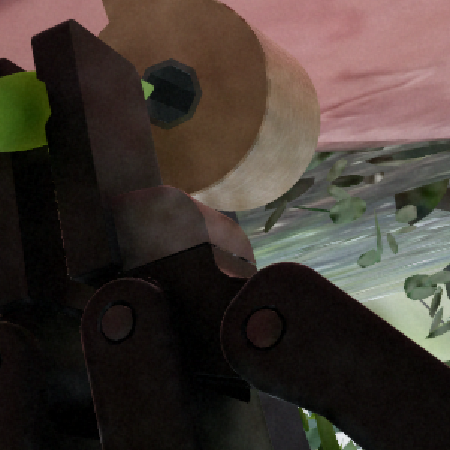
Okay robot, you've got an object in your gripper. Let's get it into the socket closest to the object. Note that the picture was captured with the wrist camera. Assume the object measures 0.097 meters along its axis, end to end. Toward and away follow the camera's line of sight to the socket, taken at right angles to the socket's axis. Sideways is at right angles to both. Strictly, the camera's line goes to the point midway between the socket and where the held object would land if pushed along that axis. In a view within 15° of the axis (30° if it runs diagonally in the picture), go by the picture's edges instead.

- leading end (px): (152, 87)
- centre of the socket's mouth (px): (167, 94)
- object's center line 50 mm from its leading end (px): (48, 107)
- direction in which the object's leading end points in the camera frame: [0.29, -0.10, 0.95]
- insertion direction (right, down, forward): [0.38, 0.14, 0.92]
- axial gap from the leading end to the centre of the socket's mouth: 4 mm
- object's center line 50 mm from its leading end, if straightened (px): (20, 30)
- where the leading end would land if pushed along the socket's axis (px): (160, 91)

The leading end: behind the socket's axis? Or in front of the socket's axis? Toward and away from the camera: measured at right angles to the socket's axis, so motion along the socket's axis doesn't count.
behind

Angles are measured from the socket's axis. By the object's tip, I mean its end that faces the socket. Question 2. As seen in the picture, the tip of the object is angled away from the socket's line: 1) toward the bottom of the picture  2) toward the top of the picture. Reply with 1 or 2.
2

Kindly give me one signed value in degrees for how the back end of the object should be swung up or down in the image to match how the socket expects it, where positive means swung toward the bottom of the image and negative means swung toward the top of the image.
-10°

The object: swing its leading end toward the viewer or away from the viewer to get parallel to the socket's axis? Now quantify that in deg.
toward, 10°
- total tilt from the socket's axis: 15°
